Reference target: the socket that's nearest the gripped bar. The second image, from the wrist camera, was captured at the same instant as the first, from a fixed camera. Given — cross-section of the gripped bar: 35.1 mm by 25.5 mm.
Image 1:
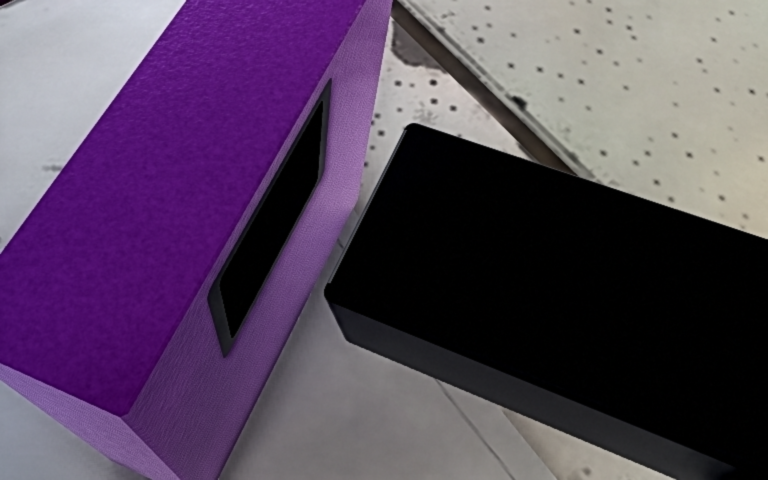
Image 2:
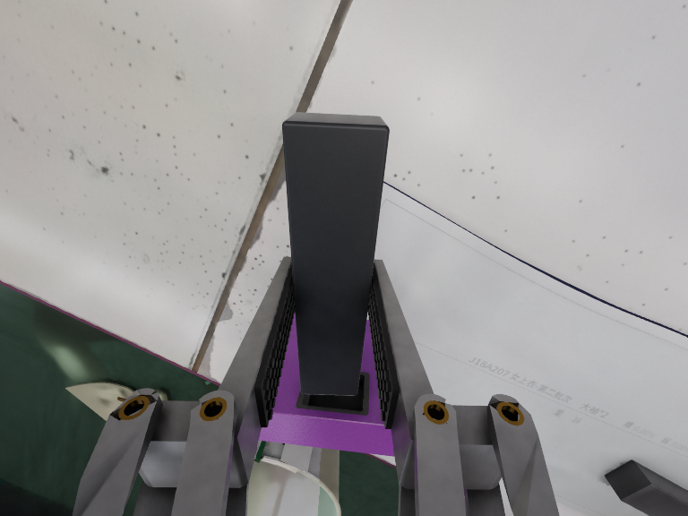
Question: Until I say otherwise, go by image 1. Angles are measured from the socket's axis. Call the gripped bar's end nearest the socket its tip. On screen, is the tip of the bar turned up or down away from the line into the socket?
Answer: down
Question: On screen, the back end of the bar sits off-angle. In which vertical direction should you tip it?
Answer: Down
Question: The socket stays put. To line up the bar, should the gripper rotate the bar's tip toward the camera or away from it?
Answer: Rotate the tip 10° toward the camera.
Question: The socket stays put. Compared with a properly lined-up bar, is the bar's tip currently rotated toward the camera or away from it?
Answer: The tip is rotated 10° away from the camera.
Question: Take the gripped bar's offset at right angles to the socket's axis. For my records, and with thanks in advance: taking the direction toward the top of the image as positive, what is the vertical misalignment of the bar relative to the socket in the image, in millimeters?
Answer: +5 mm
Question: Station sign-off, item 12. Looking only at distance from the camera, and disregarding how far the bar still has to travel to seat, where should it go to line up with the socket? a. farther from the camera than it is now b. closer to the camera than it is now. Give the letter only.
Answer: a
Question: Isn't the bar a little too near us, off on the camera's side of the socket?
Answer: Yes
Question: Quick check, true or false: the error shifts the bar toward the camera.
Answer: True
